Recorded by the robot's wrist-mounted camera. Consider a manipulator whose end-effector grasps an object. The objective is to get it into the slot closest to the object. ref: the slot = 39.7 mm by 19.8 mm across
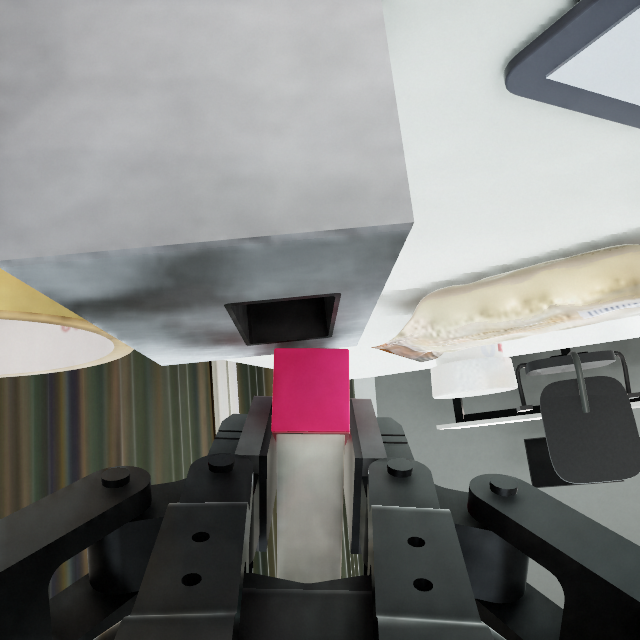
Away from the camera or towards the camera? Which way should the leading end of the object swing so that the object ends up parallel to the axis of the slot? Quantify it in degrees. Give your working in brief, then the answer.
If it were straight, the object would be seen about 82° from end-on
It's seen about 75° from end-on
Its rear end leans 82 - 75 = 7° towards the camera, so its leading end points away from the camera
Final answer: 7 degrees towards

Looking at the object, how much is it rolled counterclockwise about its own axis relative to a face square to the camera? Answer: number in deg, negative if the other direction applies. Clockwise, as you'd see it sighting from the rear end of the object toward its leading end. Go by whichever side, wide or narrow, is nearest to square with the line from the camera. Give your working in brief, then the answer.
Across its leading end, its midline runs from (278, 368) to (345, 368)
Square to the camera, that would run from (278, 368) to (345, 369)
So it's rolled about 1° counterclockwise
Final answer: 1

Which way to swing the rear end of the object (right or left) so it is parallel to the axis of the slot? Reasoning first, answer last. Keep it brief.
Leading end at (312, 368)
30 mm back along its center line: (311, 488)
If it were straight, that would be at (324, 487)
The difference has a component of 13.8 px left
At about 4.06 px/mm, that's 13.8 / 4.06 = 3.4 mm
Its rear end leans asin(3.4 / 30) = 7° that way, so its leading end points right
Final answer: right

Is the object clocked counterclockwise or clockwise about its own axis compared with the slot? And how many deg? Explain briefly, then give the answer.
Across its leading end, its midline runs from (278, 368) to (345, 368)
Matched to the slot, that would run from (278, 368) to (345, 369)
So it's rolled about 1° counterclockwise
Final answer: 1 degree counterclockwise

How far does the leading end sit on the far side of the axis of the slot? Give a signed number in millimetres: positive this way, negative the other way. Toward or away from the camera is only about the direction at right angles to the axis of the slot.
26.1

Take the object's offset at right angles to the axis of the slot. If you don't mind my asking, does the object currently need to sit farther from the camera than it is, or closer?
closer

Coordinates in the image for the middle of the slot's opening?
(286, 323)

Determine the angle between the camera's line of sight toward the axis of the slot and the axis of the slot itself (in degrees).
78

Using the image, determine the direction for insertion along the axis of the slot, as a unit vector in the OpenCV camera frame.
[-0.11, -0.97, 0.22]

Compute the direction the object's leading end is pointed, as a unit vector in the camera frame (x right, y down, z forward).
[0.01, -0.94, 0.33]

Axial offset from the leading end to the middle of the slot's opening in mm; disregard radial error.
6.9 mm

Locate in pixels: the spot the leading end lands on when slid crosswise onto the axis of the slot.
(289, 354)

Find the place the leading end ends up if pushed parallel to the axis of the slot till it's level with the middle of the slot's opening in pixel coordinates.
(309, 342)
